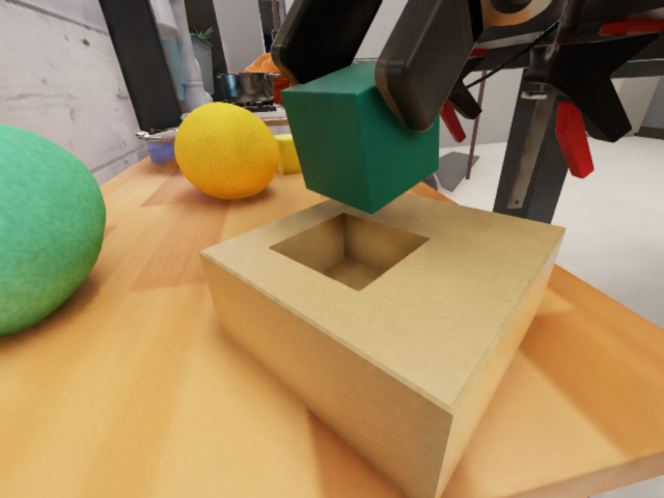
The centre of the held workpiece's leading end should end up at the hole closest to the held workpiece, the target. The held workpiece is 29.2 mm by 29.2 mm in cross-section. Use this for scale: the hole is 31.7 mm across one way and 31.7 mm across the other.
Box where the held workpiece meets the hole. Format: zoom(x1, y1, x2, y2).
zoom(190, 0, 580, 390)
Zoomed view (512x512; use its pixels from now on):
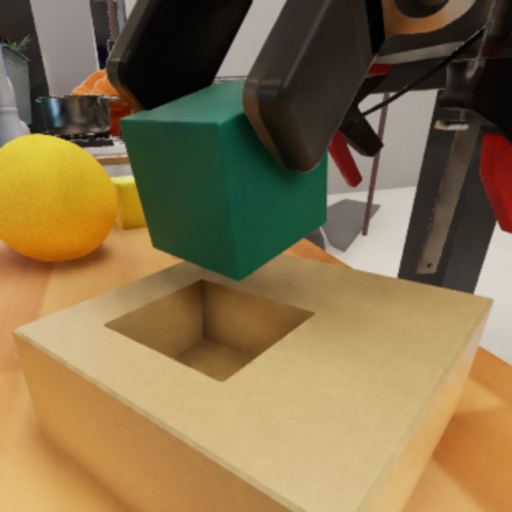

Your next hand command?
Tilt the held workpiece's top 8.0 deg right and 9.9 deg away from the camera, pivoting on its bottom. Twist it 7.8 deg counterclockwise, as seen from its top. Move the held workpiece 6 mm left and 19 mm towards the camera. Then slide it straight in.

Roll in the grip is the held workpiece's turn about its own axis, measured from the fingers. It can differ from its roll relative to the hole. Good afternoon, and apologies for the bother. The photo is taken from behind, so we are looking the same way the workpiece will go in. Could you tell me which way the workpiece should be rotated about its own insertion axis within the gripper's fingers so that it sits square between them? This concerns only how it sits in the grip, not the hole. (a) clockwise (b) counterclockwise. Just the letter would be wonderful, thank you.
b
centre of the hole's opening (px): (209, 319)
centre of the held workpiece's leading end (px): (236, 236)
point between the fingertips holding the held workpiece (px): (207, 130)
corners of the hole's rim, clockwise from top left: (101, 325), (201, 279), (316, 313), (222, 383)
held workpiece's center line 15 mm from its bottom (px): (228, 172)
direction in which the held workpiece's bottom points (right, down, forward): [0.19, 0.78, 0.60]
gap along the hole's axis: 12 mm
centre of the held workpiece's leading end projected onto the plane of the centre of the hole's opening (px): (235, 283)
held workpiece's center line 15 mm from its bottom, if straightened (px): (237, 168)
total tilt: 12.7 deg
